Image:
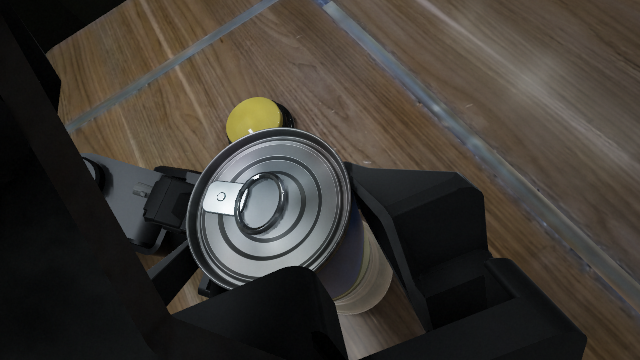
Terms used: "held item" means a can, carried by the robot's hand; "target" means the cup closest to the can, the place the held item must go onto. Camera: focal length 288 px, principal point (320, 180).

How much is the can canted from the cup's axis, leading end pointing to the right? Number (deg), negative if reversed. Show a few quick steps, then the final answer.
Leading end at (323, 251)
50 mm back along its center line: (302, 233)
If it were straight, that would be at (304, 241)
The difference has a component of 2.1 px to the left
At about 1.84 px/mm, that's 2.1 / 1.84 = 1.1 mm
Its back end leans asin(1.1 / 50) = 1° that way, so its leading end points to the right
So: +1

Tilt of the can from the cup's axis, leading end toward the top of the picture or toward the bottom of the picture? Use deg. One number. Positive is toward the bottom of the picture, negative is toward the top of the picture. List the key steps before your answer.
Leading end at (323, 251)
50 mm back along its center line: (302, 233)
If it were straight, that would be at (304, 241)
The difference has a component of 7.6 px toward the top of the picture
At about 1.91 px/mm, that's 7.6 / 1.91 = 4.0 mm
Its back end leans asin(4.0 / 50) = 5° that way, so its leading end points toward the bottom of the picture
So: +5

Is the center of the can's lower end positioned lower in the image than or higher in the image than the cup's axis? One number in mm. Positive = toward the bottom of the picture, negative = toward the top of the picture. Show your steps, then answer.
Leading end at (323, 251), cup at (328, 255)
Gap along the axis ≈ 6.9 mm
Pushed straight on, it lands at (325, 252)
Its miss has a component of 2.5 px toward the top of the picture
Scale that way ≈ 1.46 px/mm
Offset = 2.5 / 1.46 = 1.7 mm
So: -1.7
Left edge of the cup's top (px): (287, 255)
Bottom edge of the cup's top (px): (328, 300)
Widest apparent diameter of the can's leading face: 96 px
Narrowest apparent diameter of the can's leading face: 91 px
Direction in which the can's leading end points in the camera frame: [0.23, 0.41, 0.88]
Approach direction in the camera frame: [0.21, 0.34, 0.92]
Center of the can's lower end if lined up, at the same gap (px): (326, 254)
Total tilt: 5 deg
